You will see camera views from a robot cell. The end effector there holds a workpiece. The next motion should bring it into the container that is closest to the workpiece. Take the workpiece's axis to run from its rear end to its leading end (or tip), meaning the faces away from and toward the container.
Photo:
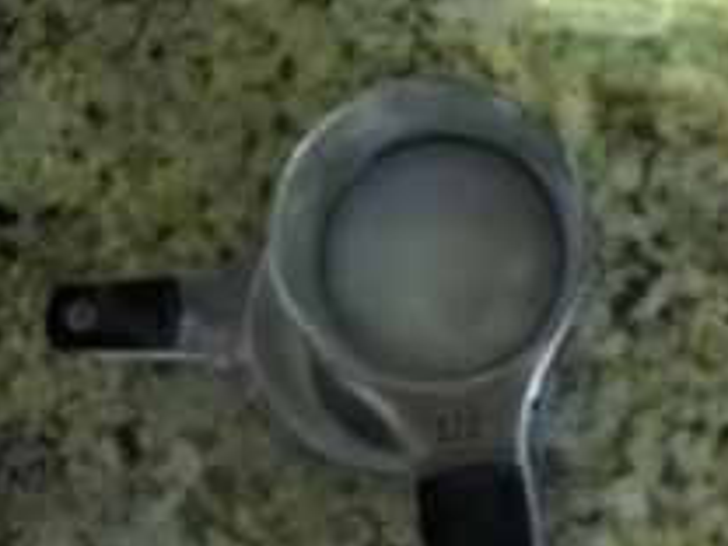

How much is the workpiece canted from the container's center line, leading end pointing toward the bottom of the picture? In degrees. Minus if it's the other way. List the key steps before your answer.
Leading end at (441, 256)
30 mm back along its center line: (428, 235)
If it were straight, that would be at (425, 227)
The difference has a component of 8.0 px toward the bottom of the picture
At about 4.38 px/mm, that's 8.0 / 4.38 = 1.8 mm
Its rear end leans asin(1.8 / 30) = 3° that way, so its leading end points toward the top of the picture
Answer: -3

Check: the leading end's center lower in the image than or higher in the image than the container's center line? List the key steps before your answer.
Leading end at (441, 256), container at (401, 312)
Gap along the axis ≈ 10.5 mm
Pushed straight in, it lands at (445, 264)
Its miss has a component of 47.4 px toward the top of the picture
Scale that way ≈ 3.74 px/mm
Offset = 47.4 / 3.74 = 12.7 mm
Answer: Higher

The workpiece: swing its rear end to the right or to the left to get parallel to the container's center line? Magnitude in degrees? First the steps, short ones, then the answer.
Leading end at (441, 256)
30 mm back along its center line: (428, 235)
If it were straight, that would be at (425, 227)
The difference has a component of 3.8 px to the right
At about 4.49 px/mm, that's 3.8 / 4.49 = 0.8 mm
Its rear end leans asin(0.8 / 30) = 2° that way, so its leading end points to the left
Answer: 2 degrees left
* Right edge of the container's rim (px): (562, 310)
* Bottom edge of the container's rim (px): (400, 473)
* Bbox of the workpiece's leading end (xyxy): [317, 135, 567, 382]
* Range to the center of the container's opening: 24.7 cm
